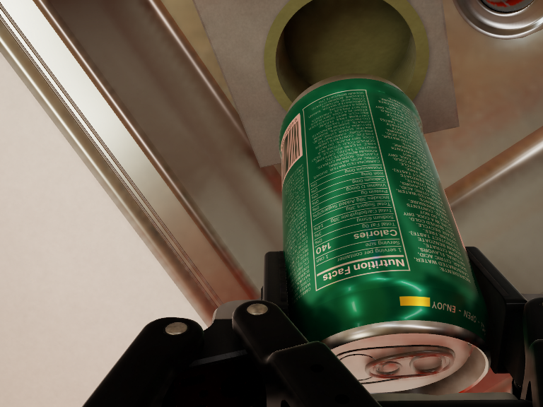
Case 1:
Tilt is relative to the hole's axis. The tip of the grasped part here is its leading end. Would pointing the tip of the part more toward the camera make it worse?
Yes

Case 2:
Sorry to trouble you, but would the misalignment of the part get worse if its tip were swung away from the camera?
No

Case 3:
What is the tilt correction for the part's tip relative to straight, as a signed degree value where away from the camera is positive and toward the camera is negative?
+10°

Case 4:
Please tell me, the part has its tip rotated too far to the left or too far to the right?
Too far to the left.

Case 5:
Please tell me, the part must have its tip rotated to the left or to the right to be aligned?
To the right.

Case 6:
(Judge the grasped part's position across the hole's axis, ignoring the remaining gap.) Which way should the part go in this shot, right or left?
It should go left.

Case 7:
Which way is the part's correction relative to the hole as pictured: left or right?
Left

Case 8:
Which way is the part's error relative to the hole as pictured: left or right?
Right

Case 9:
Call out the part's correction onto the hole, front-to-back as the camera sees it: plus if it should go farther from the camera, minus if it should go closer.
-12.6 mm

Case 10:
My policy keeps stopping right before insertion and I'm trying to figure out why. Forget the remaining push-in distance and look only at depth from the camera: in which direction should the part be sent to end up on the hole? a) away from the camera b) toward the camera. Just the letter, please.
b
